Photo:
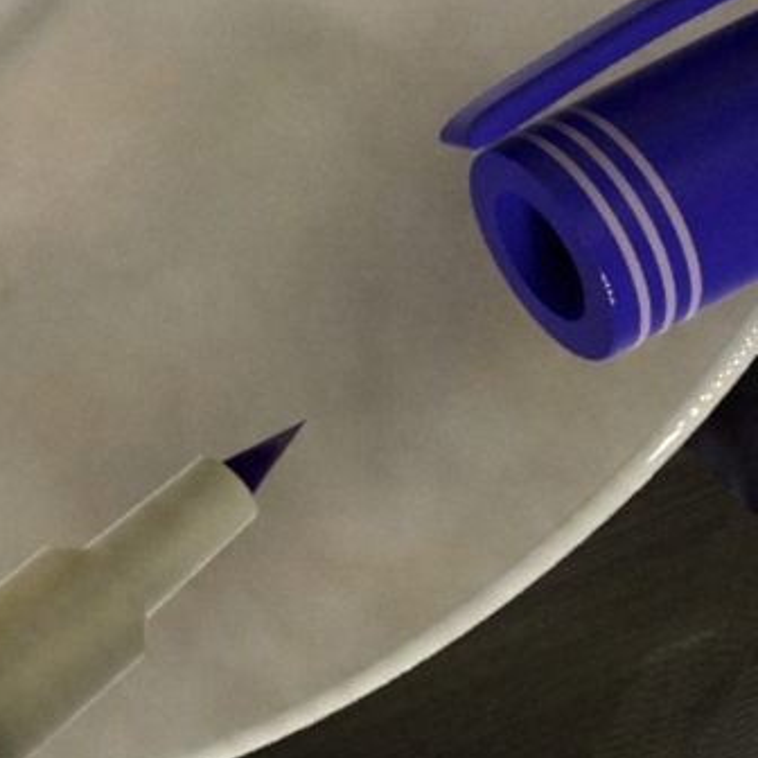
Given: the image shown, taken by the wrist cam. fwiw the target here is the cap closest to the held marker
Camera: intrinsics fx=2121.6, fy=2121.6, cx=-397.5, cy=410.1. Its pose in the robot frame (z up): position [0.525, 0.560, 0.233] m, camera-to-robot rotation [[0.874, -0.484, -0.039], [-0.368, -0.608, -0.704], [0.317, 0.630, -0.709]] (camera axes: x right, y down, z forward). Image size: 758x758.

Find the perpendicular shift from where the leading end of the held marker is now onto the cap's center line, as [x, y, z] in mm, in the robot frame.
[0.2, -5.4, -7.3]
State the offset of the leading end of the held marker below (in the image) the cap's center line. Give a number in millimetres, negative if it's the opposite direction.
2.6
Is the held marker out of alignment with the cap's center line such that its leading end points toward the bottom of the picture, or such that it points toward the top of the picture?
Up
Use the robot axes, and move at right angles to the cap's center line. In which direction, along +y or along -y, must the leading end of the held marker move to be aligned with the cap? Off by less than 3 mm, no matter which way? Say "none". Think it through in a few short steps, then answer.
Move toward the bottom of the picture ≈ -2.6 mm, along [-0.02, -0.60, 0.80]
Move to the far side ≈ 8.7 mm, along [0.01, -0.80, -0.60]
y: -2.6 × -0.6 + 8.7 × -0.8 = -5.4 mm
Answer: -y
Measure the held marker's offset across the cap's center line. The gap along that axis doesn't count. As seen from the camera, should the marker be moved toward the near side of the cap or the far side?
far
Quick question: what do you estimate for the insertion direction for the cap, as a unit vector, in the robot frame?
[1.00, 0.00, 0.02]
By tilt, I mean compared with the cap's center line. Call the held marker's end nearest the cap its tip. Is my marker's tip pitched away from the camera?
Yes.
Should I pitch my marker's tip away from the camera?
No.
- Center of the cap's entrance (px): (539, 256)
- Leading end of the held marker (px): (307, 419)
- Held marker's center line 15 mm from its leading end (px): (154, 549)
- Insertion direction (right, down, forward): [0.88, -0.47, -0.05]
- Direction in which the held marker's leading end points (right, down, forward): [0.77, -0.60, 0.19]
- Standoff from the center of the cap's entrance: 22.7 mm
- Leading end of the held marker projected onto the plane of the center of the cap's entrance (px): (598, 267)
